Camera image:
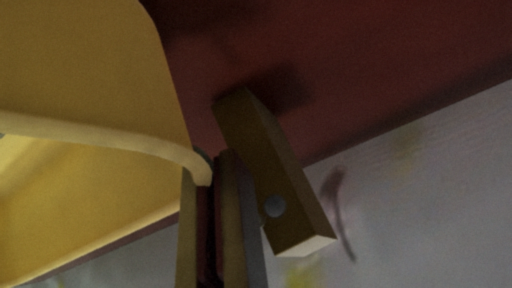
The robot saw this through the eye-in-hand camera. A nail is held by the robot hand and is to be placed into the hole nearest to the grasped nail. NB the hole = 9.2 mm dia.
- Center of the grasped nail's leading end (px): (259, 221)
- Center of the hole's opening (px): (274, 206)
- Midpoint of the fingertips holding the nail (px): (218, 170)
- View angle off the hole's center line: 19°
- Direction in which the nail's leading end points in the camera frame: [0.34, 0.53, 0.77]
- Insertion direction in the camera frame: [0.36, 0.25, 0.90]
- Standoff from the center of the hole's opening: 12.6 mm
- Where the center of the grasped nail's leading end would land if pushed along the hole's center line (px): (269, 223)
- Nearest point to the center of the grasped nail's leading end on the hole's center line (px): (265, 203)
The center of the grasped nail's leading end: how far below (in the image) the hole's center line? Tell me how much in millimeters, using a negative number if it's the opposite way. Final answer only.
8.0
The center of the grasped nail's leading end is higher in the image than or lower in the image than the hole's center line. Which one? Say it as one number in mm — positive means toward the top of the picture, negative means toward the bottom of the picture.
-8.0
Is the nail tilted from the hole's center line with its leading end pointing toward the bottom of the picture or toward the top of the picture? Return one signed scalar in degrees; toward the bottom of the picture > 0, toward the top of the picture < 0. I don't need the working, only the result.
17
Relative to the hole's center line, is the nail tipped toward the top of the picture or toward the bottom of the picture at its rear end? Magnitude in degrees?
Up, 17°
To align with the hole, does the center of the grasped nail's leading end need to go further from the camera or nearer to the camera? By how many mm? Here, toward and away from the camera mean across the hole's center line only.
Nearer, 0.4 mm
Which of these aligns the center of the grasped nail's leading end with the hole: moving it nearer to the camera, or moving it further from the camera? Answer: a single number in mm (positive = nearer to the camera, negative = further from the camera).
0.4
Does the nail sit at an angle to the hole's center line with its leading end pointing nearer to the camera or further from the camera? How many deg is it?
Nearer, 6°
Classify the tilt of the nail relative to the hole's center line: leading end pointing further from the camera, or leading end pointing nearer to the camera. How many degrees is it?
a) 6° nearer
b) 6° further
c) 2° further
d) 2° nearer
a
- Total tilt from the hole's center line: 18°
